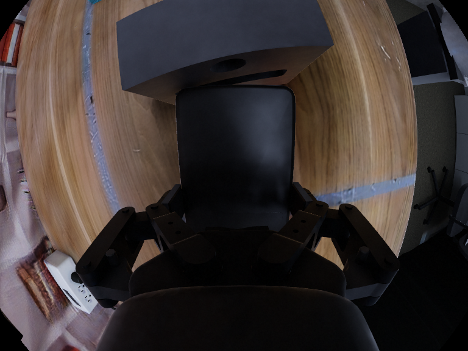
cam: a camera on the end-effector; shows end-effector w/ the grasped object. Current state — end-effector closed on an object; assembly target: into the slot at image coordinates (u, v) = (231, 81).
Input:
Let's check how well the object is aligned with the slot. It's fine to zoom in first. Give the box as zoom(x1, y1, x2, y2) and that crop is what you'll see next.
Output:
zoom(90, 20, 350, 280)
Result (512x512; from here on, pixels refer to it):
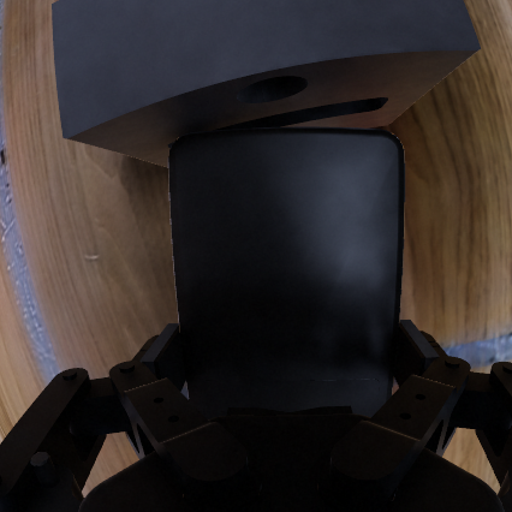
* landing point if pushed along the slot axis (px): [281, 110]
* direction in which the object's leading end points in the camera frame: [-0.02, -0.96, -0.28]
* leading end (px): [286, 129]

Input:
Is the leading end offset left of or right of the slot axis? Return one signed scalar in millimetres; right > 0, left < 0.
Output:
2.3

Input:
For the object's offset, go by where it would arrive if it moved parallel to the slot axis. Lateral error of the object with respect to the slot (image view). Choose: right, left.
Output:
Right
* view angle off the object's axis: 79 deg
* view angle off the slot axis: 76 deg
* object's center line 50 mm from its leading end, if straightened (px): [315, 263]
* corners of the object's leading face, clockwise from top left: [176, 132], [395, 128], [385, 135], [187, 138]
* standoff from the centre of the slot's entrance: 7.4 mm
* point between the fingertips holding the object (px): [289, 338]

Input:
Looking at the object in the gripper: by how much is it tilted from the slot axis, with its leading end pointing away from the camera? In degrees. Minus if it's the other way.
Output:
-1

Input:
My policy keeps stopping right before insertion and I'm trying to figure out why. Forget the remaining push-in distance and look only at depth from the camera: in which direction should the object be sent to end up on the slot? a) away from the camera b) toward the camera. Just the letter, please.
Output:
a

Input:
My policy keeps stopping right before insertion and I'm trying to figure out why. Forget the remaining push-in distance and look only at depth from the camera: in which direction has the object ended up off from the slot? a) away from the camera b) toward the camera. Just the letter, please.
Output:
b

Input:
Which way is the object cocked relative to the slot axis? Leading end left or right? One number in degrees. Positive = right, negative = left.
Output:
11

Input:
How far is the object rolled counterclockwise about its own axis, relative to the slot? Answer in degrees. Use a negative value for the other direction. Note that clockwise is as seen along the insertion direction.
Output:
-1
